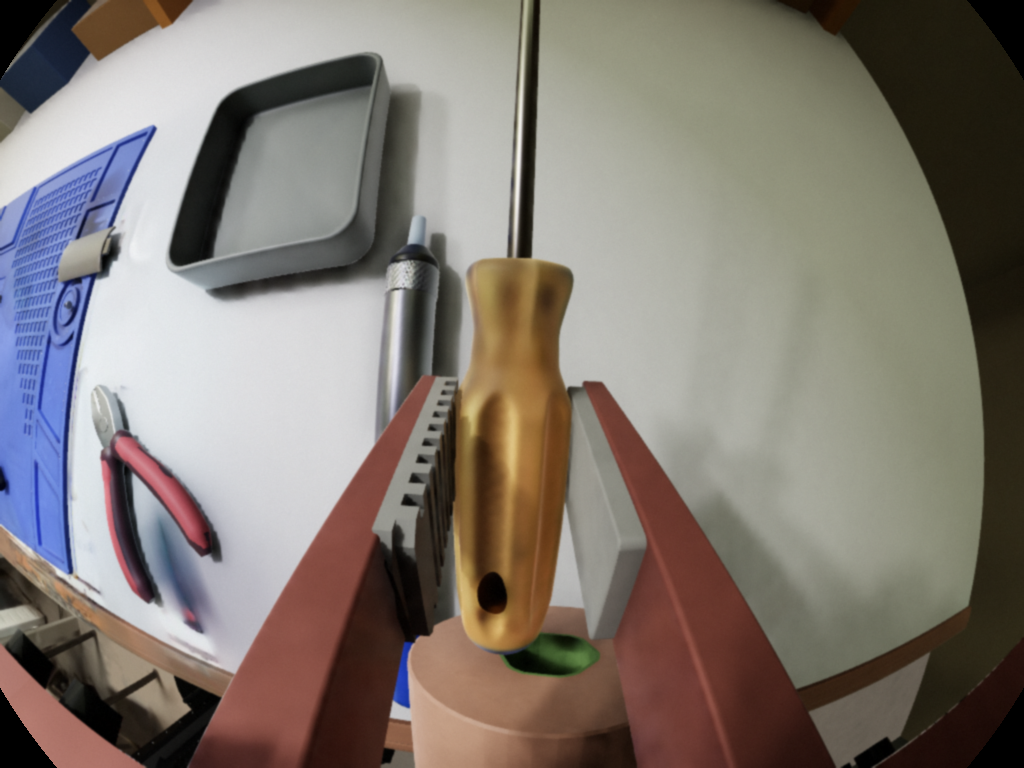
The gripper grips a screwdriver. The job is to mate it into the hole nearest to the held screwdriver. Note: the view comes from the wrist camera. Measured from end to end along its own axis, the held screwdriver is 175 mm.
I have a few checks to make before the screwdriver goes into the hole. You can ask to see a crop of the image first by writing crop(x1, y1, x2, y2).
crop(300, 310, 740, 750)
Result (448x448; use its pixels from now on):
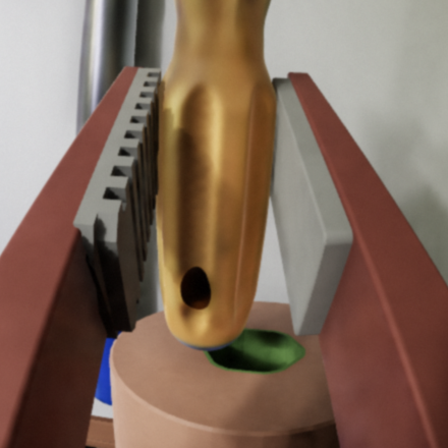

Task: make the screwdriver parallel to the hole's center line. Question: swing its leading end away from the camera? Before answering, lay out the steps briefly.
If it were straight, the screwdriver would be seen about 64° from end-on
It's seen about 47° from end-on
Its back end leans 64 - 47 = 17° toward the camera, so its leading end points away from the camera
Answer: no

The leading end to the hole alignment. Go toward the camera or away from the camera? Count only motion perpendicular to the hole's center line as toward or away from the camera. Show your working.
Leading end at (205, 334), hole at (253, 348)
Gap along the axis ≈ 5.3 mm
Pushed straight in, it lands at (204, 354)
Its miss has a component of 7.3 px toward the camera
Scale that way ≈ 2.01 px/mm
Offset = 7.3 / 2.01 = 3.6 mm
Answer: away

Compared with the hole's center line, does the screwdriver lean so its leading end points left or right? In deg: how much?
left, 2°
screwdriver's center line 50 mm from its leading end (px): (216, 112)
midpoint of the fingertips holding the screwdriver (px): (214, 118)
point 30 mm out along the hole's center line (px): (259, 226)
